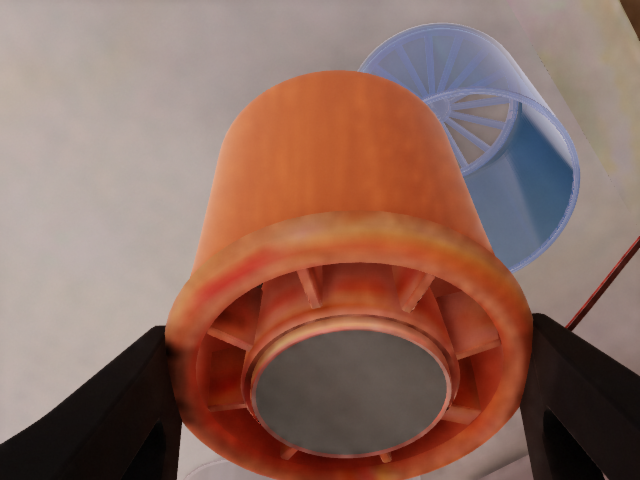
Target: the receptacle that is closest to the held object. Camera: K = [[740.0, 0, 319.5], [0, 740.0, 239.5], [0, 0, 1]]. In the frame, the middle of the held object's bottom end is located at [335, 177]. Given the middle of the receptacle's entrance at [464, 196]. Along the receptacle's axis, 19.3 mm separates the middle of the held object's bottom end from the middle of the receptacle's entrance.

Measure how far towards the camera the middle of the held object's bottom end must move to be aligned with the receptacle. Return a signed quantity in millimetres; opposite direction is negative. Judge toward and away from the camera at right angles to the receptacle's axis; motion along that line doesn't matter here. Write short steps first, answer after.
Leading end at [335, 177], receptacle at [464, 196]
Gap along the axis ≈ 19.3 mm
Pushed straight in, it lands at [332, 137]
Its miss has a component of 87.7 px closer to the camera
Scale that way ≈ 3.69 px/mm
Offset = 87.7 / 3.69 = 23.8 mm
Answer: -23.8

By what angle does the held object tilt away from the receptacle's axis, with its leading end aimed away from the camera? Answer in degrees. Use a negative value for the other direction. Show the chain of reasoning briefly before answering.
If it were straight, the held object would be seen about 28° from end-on
It's seen about 34° from end-on
Its back end leans 34 - 28 = 6° farther from the camera, so its leading end points closer to the camera
Answer: -6

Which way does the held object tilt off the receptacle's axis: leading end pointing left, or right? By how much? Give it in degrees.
Right, 1 degree

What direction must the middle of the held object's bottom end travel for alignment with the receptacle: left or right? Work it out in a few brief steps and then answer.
Leading end at [335, 177], receptacle at [464, 196]
Gap along the axis ≈ 19.3 mm
Pushed straight in, it lands at [332, 137]
Its miss has a component of 115.9 px left
Scale that way ≈ 4.21 px/mm
Offset = 115.9 / 4.21 = 27.5 mm
Answer: Right

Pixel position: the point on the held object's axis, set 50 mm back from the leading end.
[348, 353]

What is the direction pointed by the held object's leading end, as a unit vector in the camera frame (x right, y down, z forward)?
[-0.03, -0.62, 0.78]

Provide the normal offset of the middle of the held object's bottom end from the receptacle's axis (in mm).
36.4 mm
